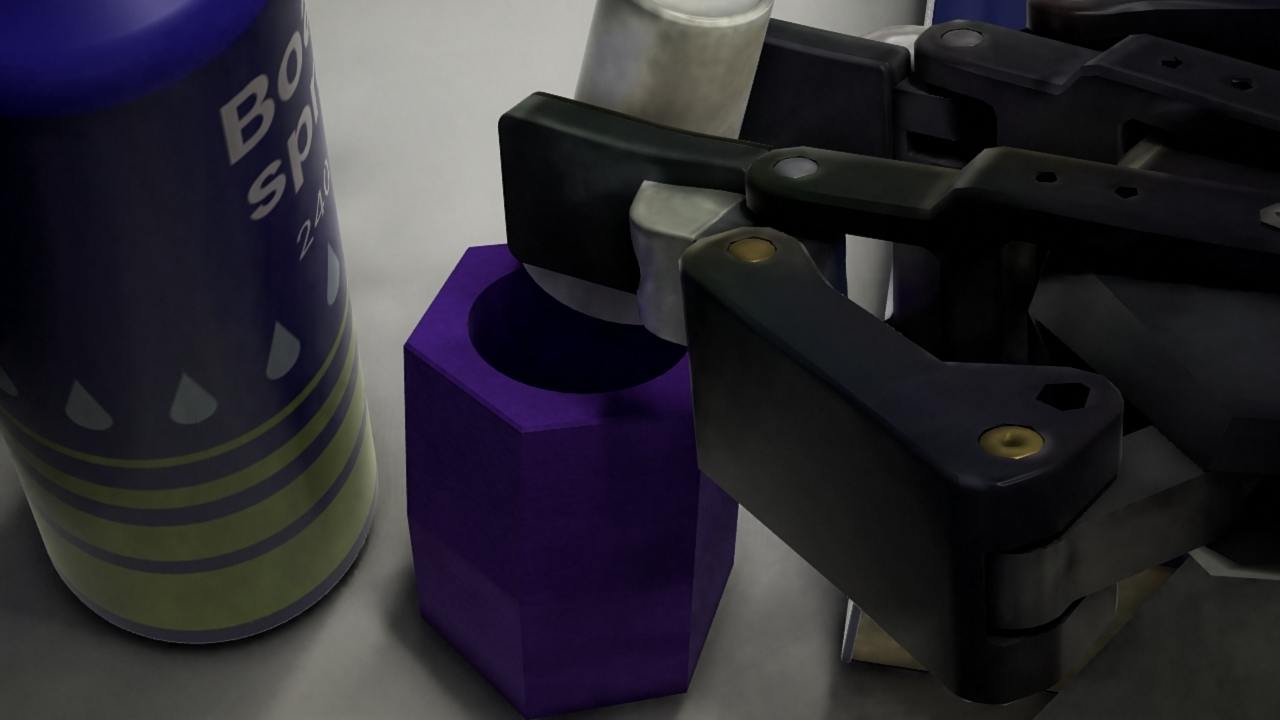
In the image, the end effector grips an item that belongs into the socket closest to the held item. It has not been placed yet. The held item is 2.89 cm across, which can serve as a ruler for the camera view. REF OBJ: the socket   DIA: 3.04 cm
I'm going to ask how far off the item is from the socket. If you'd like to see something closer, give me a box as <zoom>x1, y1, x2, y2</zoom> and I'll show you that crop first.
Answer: <zoom>330, 0, 910, 580</zoom>
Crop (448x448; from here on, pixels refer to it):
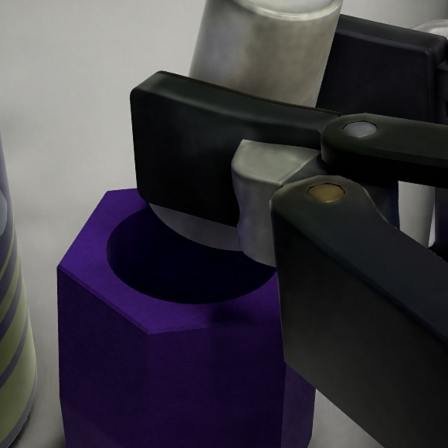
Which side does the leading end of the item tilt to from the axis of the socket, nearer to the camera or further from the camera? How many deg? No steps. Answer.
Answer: further, 6°
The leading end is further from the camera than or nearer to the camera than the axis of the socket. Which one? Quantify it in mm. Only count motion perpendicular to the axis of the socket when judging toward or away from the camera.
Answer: further, 8 mm
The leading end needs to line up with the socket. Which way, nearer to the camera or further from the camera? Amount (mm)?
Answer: nearer, 8 mm
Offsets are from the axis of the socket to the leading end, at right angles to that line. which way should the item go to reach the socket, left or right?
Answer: left
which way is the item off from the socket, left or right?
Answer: right
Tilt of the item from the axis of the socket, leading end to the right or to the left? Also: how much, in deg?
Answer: left, 9°
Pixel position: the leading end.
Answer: [225, 195]
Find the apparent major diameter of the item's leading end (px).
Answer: 165 px
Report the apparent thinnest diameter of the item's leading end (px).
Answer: 106 px
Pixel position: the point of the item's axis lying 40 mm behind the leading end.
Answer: [271, 11]
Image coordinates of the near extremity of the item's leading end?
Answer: [222, 251]
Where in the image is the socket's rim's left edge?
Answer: [105, 247]
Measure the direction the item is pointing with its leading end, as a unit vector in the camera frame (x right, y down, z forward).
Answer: [-0.19, 0.72, 0.67]
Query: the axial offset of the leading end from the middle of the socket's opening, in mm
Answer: 6 mm
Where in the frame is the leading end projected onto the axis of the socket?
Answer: [194, 220]
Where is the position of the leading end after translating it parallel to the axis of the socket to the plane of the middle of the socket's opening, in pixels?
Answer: [224, 225]
